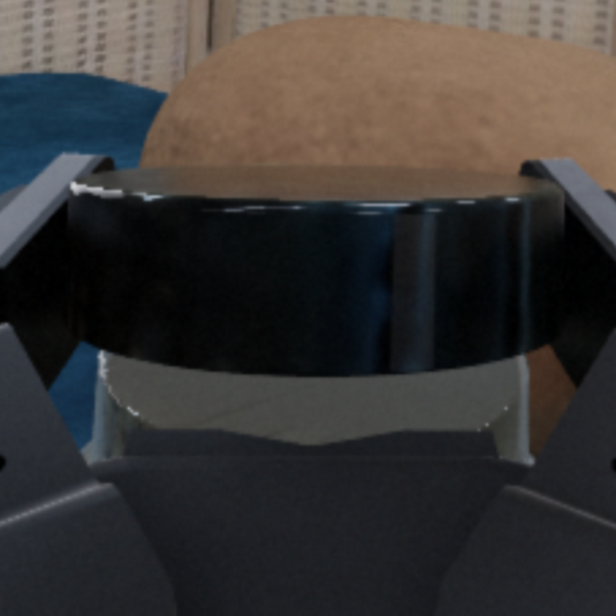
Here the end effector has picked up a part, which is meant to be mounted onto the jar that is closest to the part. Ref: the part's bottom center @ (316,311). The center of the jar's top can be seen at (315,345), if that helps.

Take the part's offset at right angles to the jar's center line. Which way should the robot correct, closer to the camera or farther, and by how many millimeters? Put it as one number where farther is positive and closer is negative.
+3.3 mm

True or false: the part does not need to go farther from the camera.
False

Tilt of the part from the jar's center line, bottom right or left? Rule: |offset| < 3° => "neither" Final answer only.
neither

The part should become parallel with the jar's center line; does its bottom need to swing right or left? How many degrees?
Left, 1°

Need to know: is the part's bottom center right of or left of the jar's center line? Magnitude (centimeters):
Left, 0.01 cm

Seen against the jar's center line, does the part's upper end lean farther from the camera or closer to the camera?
Farther

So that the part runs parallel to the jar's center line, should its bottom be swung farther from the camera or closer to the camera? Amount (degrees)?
Farther, 10°
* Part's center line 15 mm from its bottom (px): (317,195)
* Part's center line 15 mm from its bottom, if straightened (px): (320,199)
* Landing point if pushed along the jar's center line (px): (314,355)
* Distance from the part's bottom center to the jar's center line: 0.33 cm
